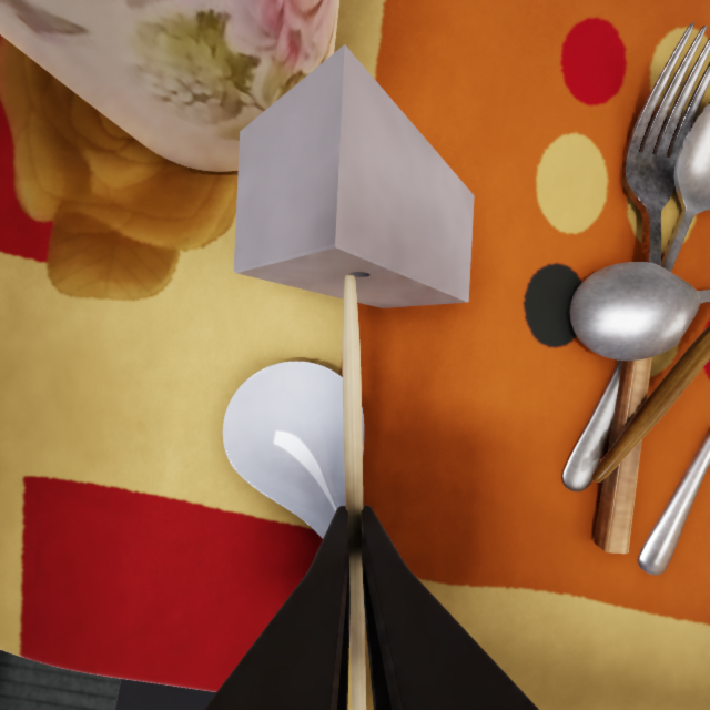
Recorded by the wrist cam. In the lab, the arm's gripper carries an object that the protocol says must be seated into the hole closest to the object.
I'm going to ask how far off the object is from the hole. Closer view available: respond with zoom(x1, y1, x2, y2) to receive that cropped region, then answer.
zoom(290, 230, 430, 370)
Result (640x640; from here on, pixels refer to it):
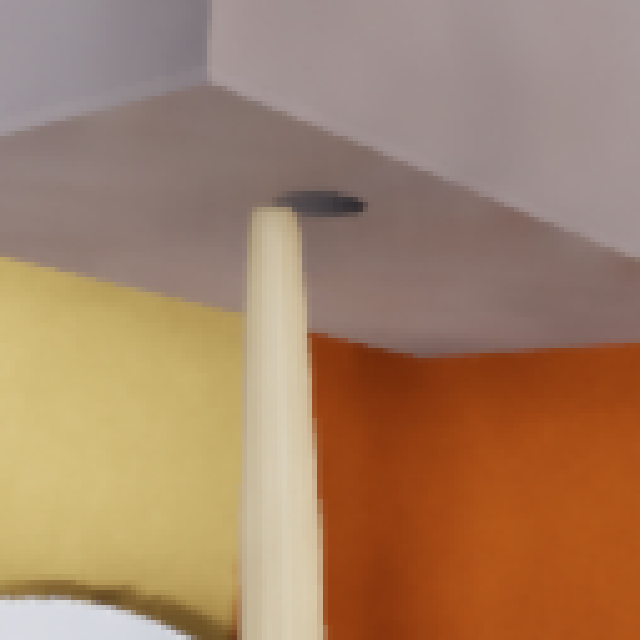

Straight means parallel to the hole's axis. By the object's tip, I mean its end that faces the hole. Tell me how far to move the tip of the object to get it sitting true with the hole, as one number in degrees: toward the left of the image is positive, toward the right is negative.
-4°

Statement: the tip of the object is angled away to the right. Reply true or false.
false

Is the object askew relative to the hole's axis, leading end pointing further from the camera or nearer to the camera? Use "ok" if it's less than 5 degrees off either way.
Nearer

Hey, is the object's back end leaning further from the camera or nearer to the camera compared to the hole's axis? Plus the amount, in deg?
Further, 15 degrees

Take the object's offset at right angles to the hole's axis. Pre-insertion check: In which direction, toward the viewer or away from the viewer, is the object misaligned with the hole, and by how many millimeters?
Toward the viewer, 2 mm

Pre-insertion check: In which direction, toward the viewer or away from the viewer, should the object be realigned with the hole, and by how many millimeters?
Away from the viewer, 2 mm
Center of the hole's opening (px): [319, 204]
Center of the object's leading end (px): [273, 206]
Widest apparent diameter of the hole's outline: 94 px
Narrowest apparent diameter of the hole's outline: 24 px
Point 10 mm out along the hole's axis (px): [310, 383]
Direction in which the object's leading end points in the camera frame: [-0.02, -0.96, -0.27]
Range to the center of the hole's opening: 8.1 cm

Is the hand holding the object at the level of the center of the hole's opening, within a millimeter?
Yes
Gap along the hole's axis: 1 mm
